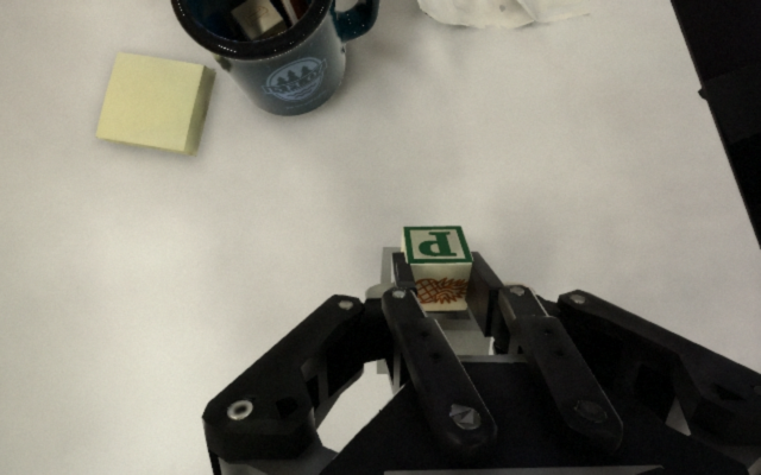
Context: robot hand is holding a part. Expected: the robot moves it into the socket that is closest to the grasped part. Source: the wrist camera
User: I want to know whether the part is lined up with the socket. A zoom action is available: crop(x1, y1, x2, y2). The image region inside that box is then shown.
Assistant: crop(380, 220, 530, 370)
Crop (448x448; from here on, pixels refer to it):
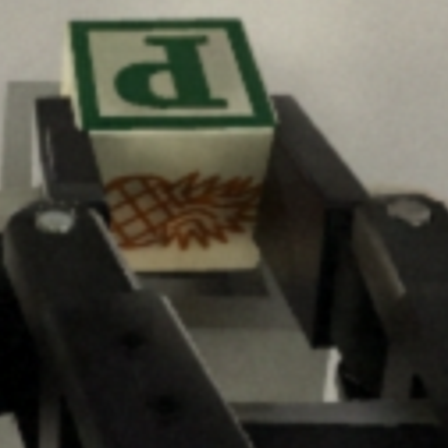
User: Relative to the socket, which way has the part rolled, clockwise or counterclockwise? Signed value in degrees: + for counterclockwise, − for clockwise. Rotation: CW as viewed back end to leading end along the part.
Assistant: 3
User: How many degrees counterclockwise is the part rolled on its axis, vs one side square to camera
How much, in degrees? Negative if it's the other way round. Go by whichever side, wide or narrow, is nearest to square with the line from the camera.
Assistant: 12
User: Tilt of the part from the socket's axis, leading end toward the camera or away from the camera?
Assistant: away
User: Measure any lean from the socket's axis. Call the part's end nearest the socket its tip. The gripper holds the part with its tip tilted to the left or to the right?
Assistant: The tip is tilted to the left.
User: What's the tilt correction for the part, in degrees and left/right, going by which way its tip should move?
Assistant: 2° right
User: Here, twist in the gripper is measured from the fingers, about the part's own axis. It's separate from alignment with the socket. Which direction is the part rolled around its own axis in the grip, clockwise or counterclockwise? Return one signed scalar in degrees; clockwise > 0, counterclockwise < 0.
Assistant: 1
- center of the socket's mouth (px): (153, 241)
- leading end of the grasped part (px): (151, 209)
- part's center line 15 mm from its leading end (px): (158, 141)
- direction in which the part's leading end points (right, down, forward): [0.00, 0.81, 0.58]
